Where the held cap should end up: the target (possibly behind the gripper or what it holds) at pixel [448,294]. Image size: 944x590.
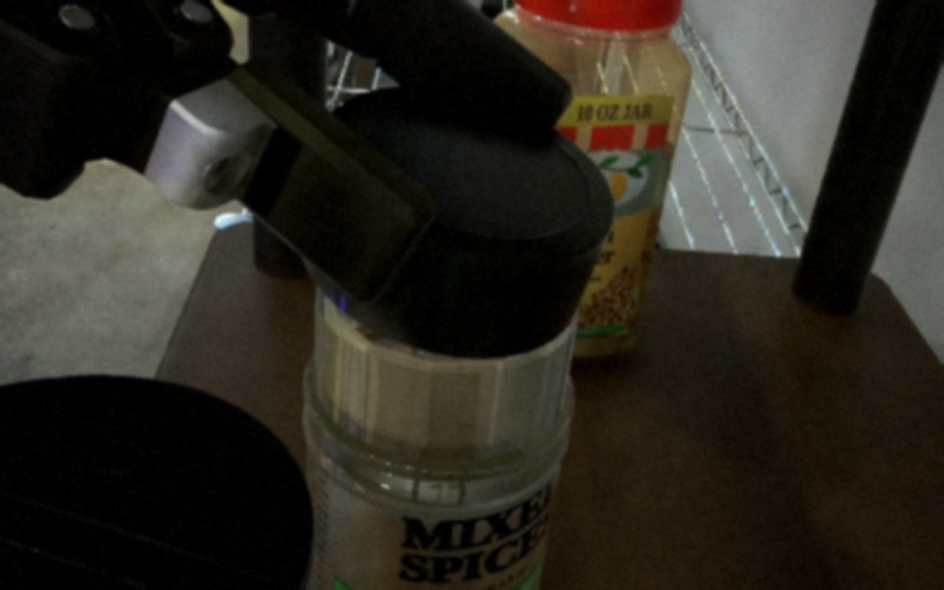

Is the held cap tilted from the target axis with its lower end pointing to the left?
yes

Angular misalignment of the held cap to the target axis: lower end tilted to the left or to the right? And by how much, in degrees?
left, 10°

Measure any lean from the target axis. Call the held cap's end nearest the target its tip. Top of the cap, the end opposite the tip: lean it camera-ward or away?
Away

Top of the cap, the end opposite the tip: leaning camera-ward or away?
Camera-ward
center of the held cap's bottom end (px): [441, 260]
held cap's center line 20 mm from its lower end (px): [469, 173]
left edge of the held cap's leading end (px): [300, 226]
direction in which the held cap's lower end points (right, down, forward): [-0.27, 0.76, 0.60]
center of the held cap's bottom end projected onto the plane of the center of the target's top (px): [438, 292]
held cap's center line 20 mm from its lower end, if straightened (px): [449, 163]
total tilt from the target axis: 12°
